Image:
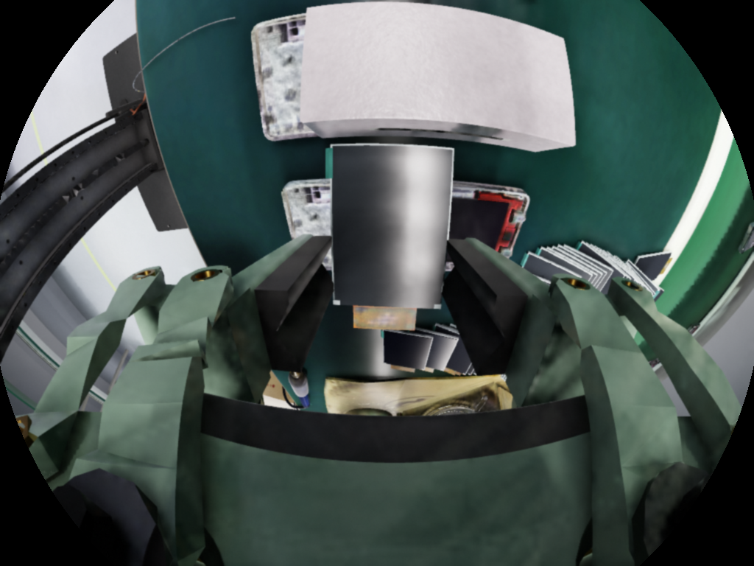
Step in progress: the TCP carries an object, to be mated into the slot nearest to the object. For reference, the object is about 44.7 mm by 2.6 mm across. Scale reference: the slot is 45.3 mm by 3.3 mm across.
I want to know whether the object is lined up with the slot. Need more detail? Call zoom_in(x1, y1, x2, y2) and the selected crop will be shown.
zoom_in(230, 50, 590, 410)
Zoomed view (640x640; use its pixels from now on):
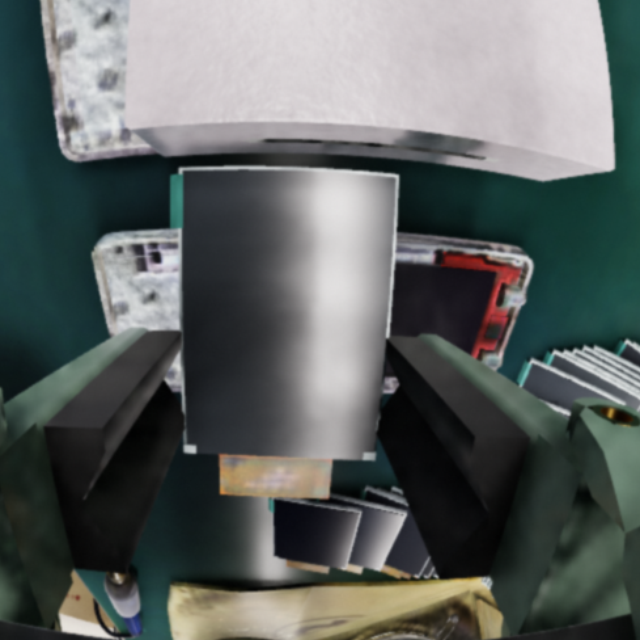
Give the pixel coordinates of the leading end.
[283, 166]
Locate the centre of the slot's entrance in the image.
[377, 145]
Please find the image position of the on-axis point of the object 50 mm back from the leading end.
[279, 409]
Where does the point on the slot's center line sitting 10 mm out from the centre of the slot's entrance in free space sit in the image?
[377, 194]
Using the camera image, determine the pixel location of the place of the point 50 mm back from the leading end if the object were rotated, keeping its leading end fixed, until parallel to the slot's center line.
[282, 411]
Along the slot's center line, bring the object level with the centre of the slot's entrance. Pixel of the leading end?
[283, 143]
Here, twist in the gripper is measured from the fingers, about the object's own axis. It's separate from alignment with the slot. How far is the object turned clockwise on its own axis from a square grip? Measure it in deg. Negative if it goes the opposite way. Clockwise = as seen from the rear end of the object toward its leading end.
-2
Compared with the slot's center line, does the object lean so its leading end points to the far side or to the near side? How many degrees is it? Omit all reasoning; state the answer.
near side, 1°
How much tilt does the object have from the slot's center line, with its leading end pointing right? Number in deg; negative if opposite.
1
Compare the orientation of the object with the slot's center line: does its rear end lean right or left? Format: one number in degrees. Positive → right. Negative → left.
-1
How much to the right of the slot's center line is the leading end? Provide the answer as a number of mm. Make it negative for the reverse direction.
-18
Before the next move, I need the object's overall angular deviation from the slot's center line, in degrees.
1°
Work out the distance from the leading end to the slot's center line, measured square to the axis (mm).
18 mm
